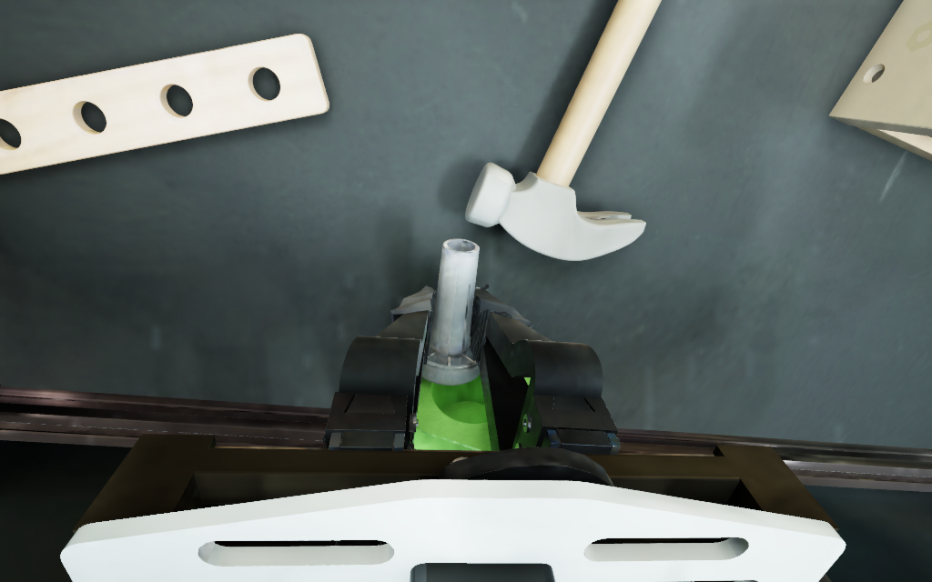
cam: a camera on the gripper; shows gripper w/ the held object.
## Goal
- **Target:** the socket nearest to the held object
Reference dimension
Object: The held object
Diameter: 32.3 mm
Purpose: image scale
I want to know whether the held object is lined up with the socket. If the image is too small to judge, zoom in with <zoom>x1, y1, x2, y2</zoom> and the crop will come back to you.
<zoom>310, 210, 580, 480</zoom>
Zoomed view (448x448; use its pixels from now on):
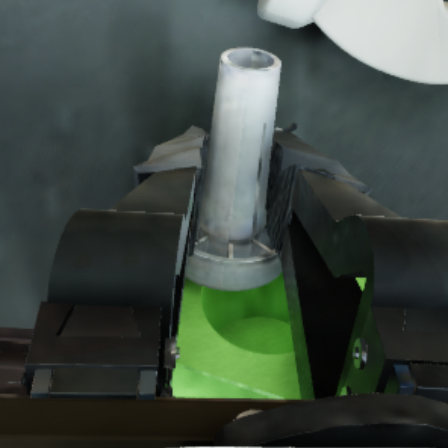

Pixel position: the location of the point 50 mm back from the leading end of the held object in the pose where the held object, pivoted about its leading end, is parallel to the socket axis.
x=233, y=104

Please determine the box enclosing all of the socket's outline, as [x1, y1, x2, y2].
[201, 244, 336, 353]

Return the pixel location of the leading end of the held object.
x=227, y=253

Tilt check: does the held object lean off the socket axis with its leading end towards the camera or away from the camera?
towards

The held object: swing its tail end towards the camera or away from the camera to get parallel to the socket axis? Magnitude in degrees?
towards, 12°

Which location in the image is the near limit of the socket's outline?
x=266, y=354

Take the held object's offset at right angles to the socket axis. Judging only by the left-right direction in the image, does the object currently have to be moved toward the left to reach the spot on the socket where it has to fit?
No

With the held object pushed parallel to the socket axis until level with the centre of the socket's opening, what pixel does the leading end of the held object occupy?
x=226, y=261

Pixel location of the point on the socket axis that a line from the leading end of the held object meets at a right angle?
x=269, y=287

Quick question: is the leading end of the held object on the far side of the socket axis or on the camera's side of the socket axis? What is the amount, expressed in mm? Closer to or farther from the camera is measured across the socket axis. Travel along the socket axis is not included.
far side, 10.0 mm

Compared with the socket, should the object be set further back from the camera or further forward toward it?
Further forward

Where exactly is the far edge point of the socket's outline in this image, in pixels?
x=271, y=243

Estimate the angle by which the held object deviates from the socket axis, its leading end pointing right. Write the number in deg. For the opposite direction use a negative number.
-3

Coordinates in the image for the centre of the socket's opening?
x=268, y=295

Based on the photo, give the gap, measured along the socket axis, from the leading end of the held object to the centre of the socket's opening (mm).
3.4 mm

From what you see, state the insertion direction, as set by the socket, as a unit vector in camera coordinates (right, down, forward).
[-0.05, 0.76, 0.65]

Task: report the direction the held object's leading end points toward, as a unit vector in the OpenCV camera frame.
[-0.12, 0.87, 0.48]

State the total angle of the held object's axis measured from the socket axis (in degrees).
12°
